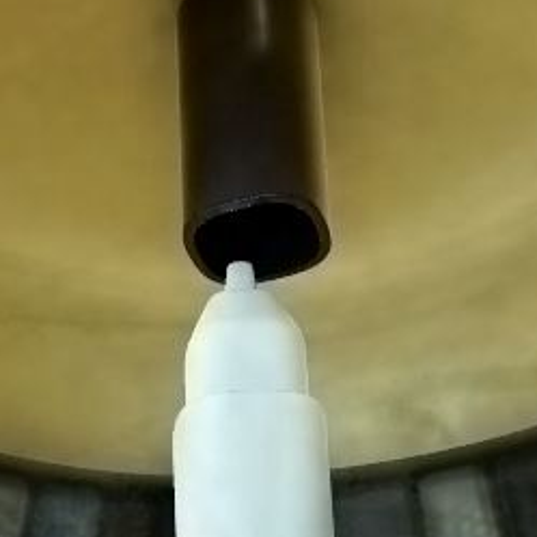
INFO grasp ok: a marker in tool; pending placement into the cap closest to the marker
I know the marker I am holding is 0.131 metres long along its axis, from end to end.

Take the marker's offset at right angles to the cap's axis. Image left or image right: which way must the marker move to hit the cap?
Image right

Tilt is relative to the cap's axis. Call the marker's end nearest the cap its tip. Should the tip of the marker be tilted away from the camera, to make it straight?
No

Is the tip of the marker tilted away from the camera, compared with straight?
Yes

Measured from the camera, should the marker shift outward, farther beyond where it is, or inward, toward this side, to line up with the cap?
Inward
